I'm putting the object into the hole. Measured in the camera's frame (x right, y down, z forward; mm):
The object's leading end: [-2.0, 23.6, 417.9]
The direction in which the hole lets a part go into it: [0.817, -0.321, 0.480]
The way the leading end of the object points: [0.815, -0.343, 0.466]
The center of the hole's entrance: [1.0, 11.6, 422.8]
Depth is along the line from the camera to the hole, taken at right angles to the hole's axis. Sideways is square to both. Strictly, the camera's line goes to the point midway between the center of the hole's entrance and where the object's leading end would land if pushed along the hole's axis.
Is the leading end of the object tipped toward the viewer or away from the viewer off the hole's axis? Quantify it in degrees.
toward, 0.9 deg
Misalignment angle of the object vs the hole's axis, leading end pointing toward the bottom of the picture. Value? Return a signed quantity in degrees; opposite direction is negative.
-1.2
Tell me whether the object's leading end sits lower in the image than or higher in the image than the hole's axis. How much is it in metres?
lower, 0.0101 m
